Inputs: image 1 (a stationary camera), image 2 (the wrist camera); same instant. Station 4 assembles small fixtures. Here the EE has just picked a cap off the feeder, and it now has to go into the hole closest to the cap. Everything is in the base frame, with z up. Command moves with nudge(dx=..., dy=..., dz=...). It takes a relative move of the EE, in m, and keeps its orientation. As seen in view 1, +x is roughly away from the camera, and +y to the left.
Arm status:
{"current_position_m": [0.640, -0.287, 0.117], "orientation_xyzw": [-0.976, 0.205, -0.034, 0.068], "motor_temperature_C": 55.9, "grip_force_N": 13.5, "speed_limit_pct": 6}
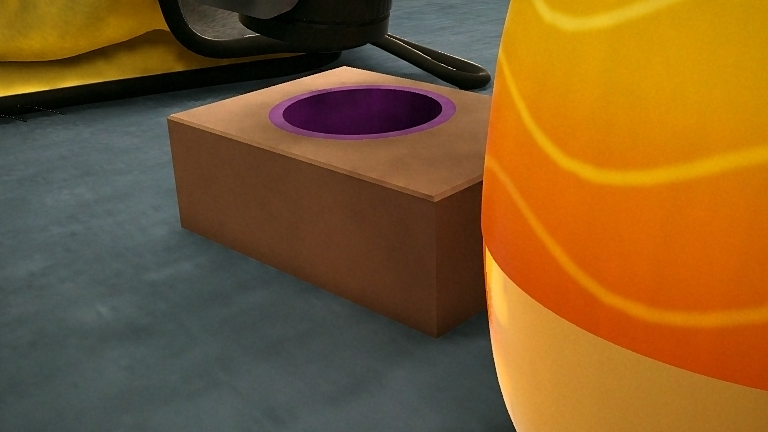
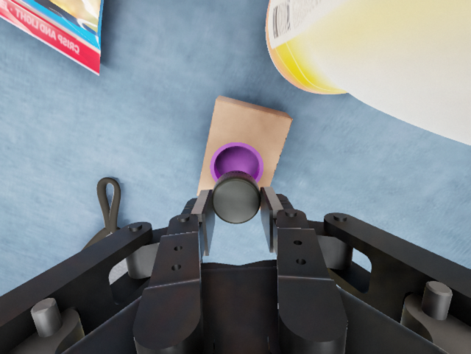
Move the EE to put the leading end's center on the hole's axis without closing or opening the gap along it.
nudge(dx=-0.004, dy=-0.009, dz=0.000)
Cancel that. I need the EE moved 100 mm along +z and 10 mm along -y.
nudge(dx=0.000, dy=-0.010, dz=0.100)
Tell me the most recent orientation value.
[-0.976, 0.205, -0.034, 0.068]
